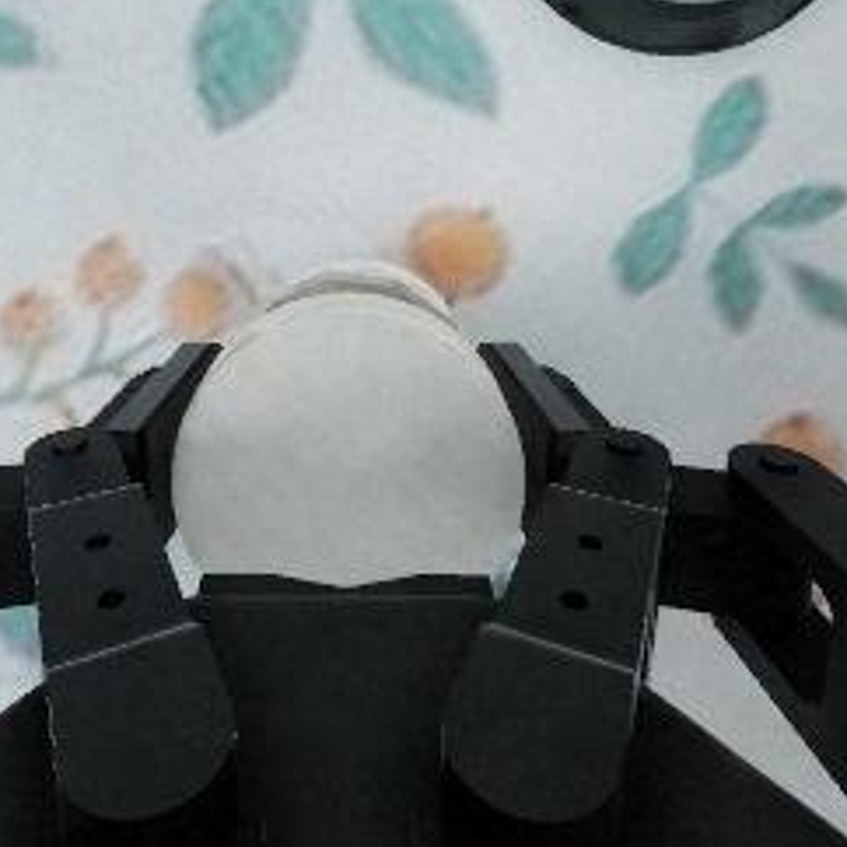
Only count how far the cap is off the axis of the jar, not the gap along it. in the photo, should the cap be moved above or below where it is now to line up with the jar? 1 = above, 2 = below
1
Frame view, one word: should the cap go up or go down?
up
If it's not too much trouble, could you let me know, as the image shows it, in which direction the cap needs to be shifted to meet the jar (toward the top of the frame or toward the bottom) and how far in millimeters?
Toward the top of the frame, 6 mm
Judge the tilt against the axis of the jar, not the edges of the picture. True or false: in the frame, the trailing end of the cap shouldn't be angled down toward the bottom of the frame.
True
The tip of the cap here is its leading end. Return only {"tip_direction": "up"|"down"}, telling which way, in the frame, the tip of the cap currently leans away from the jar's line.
{"tip_direction": "up"}
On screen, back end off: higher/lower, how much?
Lower, 7°
